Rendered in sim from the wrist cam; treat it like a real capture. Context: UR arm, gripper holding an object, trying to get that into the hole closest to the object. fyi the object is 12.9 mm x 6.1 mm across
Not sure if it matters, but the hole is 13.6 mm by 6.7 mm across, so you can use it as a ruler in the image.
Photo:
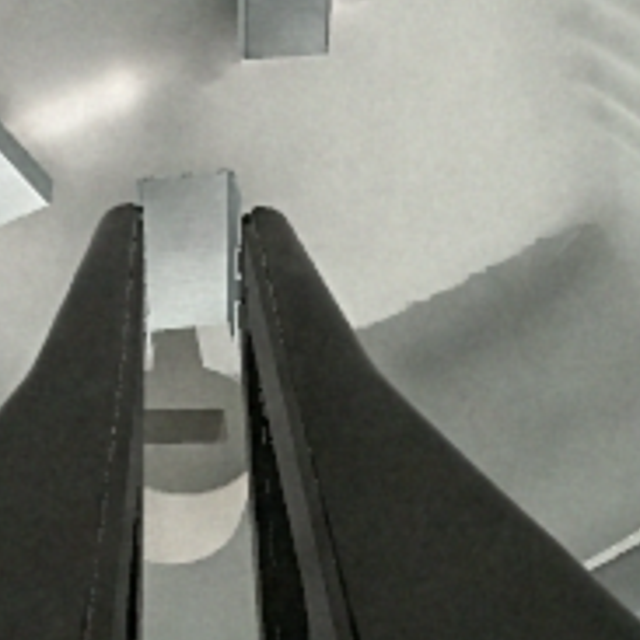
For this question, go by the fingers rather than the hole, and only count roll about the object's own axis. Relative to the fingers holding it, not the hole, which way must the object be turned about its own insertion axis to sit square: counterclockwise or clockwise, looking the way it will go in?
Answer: Clockwise
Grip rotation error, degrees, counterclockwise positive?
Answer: +6°
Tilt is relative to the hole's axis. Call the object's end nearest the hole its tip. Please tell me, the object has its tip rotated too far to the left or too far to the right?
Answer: Too far to the right.
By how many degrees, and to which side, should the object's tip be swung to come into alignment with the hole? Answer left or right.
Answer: 6 degrees, left
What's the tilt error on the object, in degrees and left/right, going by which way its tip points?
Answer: 6° right
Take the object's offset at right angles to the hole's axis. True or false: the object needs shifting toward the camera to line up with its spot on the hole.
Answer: True
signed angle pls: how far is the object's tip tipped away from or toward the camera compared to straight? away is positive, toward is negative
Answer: -4°
